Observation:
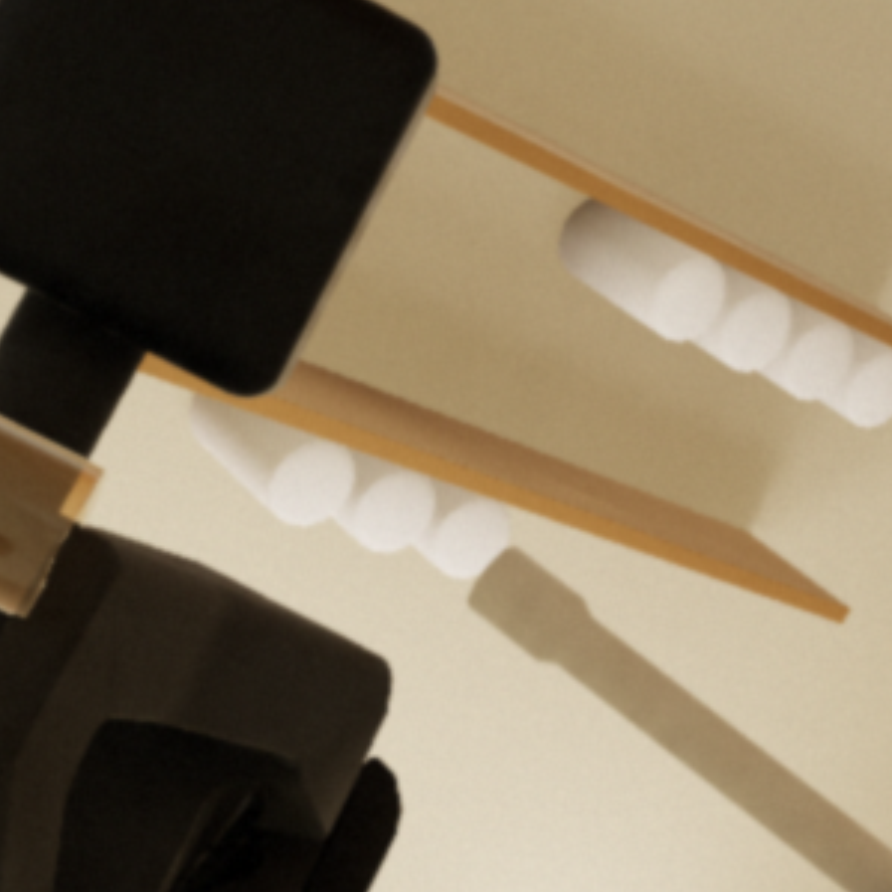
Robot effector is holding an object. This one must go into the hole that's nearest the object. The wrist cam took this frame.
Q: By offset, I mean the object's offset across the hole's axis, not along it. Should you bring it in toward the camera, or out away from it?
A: Out away from it
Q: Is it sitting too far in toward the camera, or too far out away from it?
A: Too far in toward the camera
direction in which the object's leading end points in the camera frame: [-0.77, -0.60, 0.22]
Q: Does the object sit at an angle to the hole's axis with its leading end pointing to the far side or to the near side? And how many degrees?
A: 19 deg to the far side
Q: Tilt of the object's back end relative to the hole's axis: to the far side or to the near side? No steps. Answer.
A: near side
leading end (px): [489, 574]
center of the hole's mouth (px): [62, 544]
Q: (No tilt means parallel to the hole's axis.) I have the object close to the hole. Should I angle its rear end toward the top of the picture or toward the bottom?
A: Top
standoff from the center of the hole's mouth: 21.4 mm
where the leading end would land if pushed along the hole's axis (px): [120, 406]
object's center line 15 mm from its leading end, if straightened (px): [741, 689]
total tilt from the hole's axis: 23 deg
